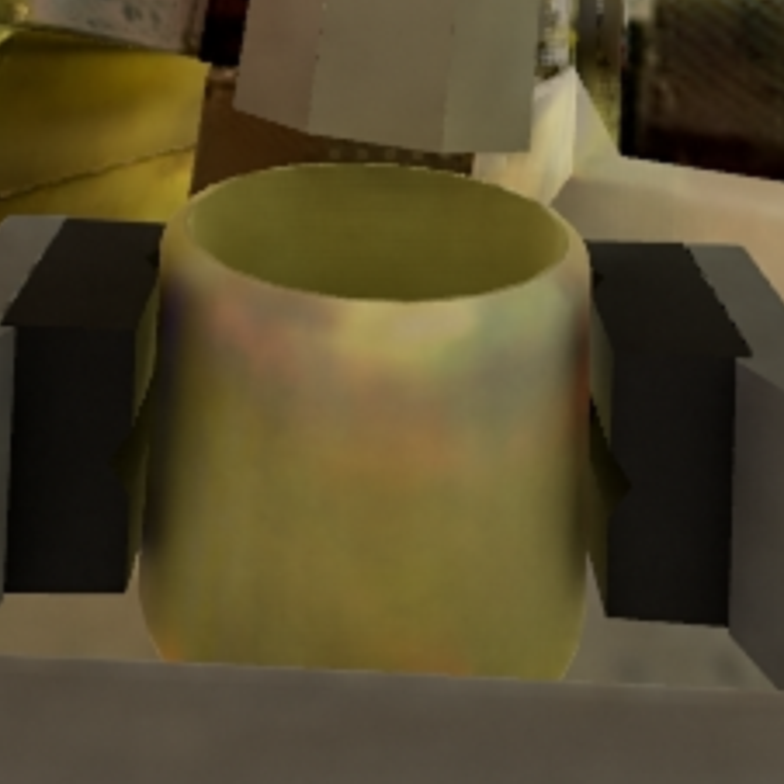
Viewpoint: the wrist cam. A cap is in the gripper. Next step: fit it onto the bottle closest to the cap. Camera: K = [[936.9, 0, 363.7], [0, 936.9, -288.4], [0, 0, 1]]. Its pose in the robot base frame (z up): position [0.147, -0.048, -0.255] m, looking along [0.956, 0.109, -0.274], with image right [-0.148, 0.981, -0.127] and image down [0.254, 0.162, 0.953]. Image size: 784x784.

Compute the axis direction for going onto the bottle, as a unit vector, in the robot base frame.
[0.00, 0.00, -1.00]
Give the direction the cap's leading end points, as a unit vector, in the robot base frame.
[-0.09, -0.10, -0.99]
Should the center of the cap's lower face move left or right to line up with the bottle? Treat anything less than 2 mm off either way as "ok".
ok
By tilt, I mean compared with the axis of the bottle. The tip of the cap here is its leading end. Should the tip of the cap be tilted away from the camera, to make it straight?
Yes
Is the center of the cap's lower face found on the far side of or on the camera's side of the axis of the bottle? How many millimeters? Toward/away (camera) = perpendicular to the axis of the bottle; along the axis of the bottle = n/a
Hard to tell from this view: somewhere between 17.0 mm to the camera's side and 7.0 mm to the camera's side. I'd look again from closer, or from another side.
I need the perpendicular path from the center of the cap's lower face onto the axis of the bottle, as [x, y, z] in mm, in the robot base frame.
[10.7, 1.6, 0.0]
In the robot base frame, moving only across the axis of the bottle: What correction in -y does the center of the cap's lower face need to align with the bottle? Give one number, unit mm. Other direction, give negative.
-1.6
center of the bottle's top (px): (382, 121)
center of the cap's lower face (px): (375, 219)
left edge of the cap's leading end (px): (168, 206)
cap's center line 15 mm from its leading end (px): (367, 426)
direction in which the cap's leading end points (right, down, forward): [0.04, -0.98, 0.18]
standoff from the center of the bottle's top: 5.9 mm
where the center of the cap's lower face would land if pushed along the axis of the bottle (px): (384, 140)
